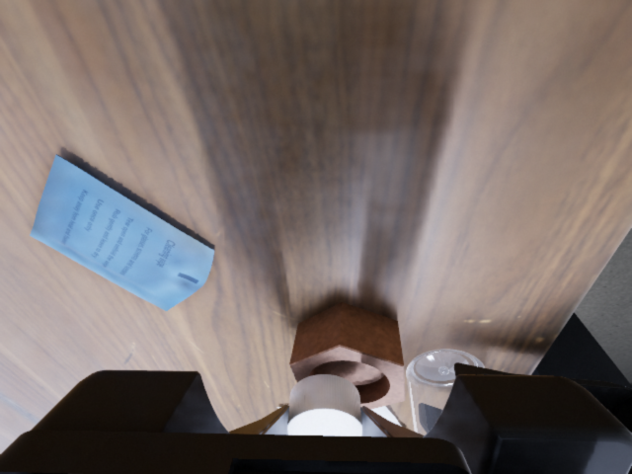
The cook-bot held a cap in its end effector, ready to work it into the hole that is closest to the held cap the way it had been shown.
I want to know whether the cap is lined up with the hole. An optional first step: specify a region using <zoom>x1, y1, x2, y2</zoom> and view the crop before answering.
<zoom>210, 284, 400, 474</zoom>
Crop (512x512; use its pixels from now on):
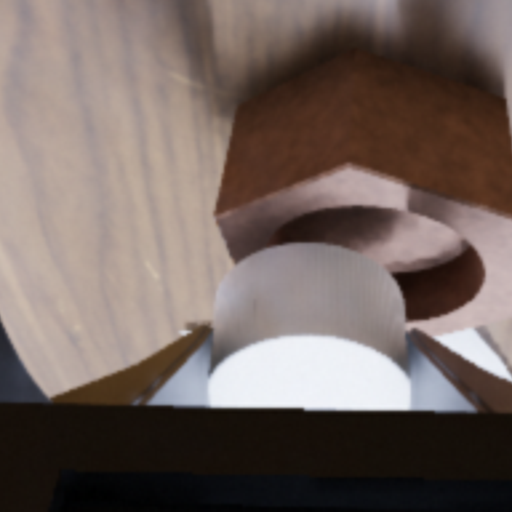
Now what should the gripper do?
Tilt the cap's tail end 6° to the left and 10° away from the viewer, pivoting on its leading end. Shift the cap 12.0 mm to the right and 6.1 mm toward the viewer. Then push it straight in.
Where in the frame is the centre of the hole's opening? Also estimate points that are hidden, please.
(373, 268)
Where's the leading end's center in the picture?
(309, 307)
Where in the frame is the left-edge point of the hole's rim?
(265, 256)
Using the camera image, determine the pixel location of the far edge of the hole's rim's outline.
(367, 321)
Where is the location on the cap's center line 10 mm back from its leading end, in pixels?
(309, 358)
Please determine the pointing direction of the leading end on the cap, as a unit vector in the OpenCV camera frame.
[0.03, -0.43, 0.90]
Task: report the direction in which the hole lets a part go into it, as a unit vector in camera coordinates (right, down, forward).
[0.12, -0.57, 0.81]
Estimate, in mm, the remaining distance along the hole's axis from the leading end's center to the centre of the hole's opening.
5.9 mm
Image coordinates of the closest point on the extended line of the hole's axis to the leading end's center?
(372, 299)
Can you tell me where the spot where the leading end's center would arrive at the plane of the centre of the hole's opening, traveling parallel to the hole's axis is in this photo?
(311, 277)
